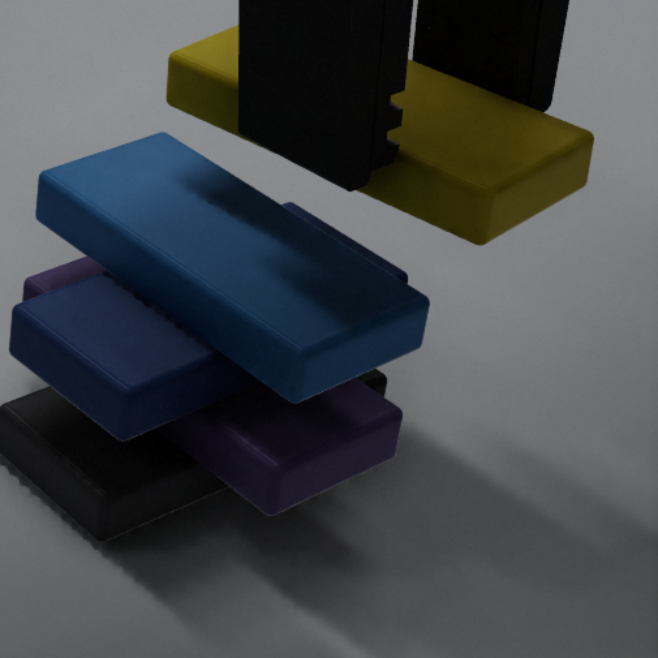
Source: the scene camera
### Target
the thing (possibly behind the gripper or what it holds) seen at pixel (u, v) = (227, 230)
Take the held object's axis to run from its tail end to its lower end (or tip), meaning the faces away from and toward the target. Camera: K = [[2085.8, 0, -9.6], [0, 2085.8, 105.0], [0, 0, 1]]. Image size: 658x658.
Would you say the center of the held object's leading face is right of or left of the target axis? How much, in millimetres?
right, 13.7 mm
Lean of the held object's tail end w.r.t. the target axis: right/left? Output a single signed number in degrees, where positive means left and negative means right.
3
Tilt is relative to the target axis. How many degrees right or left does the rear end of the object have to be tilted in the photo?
3° right.
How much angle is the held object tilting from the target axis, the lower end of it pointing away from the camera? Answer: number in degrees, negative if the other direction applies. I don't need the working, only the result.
-1
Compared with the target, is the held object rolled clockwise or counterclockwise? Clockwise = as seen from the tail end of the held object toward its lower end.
counterclockwise
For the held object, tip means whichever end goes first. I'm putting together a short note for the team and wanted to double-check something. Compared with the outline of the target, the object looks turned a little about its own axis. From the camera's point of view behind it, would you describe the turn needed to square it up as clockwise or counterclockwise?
Clockwise
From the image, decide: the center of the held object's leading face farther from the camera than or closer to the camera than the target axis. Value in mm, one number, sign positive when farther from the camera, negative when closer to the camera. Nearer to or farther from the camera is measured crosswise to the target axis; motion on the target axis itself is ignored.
6.5
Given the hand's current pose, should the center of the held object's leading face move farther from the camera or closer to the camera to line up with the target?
closer
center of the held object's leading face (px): x=368, y=145
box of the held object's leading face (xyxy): [161, 56, 589, 251]
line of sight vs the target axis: 59°
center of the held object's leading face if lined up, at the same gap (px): x=237, y=154
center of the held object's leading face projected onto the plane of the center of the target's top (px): x=355, y=221
